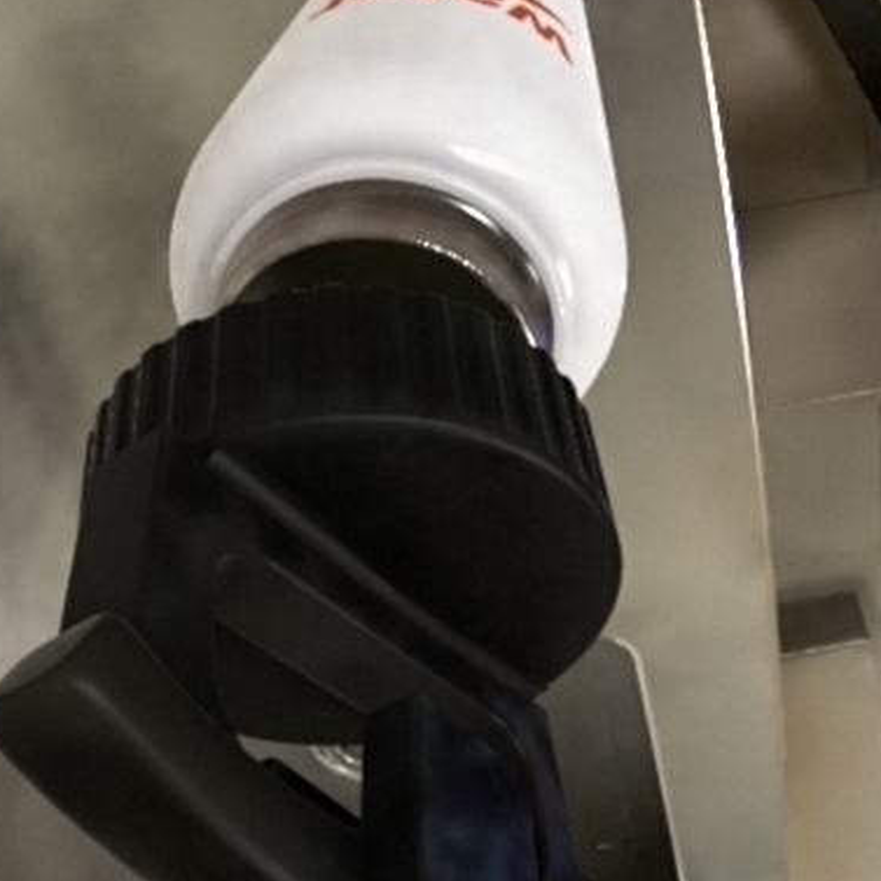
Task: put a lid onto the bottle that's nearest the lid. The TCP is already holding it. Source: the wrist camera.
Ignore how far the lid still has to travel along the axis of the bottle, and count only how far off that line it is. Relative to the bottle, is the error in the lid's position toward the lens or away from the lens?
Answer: Toward the lens

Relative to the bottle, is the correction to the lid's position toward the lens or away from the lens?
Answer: Away from the lens

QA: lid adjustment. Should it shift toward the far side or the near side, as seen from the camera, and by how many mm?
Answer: Far side, 8.6 mm

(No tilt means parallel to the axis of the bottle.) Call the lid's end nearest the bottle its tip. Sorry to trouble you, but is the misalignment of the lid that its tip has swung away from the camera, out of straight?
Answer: No

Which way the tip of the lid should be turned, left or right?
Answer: It should be turned to the right.

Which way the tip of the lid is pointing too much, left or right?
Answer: It points too much to the left.

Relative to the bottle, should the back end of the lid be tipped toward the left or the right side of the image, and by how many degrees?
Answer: Toward the left side, 11 degrees
